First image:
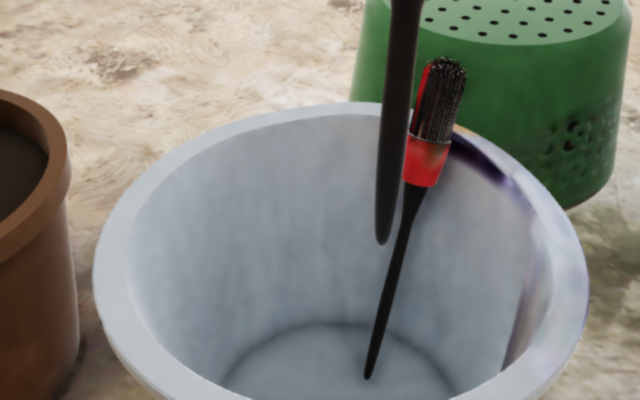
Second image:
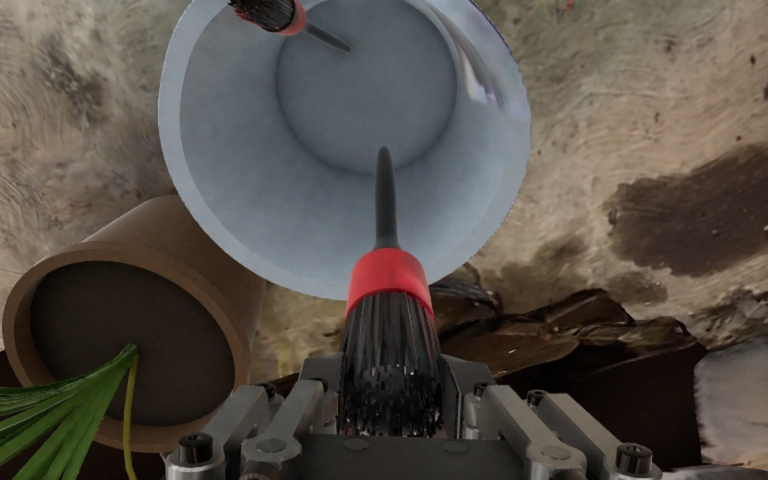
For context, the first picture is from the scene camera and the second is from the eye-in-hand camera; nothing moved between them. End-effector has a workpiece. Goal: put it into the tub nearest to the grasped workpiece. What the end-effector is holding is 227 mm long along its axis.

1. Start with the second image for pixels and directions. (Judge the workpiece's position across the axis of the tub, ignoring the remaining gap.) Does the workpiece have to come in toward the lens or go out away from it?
out
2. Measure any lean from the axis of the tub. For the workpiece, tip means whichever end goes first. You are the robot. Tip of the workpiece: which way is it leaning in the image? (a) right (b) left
b
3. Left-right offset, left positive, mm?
-25.5 mm
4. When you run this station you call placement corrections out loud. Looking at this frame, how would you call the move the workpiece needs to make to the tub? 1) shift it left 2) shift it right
1
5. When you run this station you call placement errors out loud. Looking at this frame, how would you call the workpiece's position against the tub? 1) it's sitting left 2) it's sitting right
2
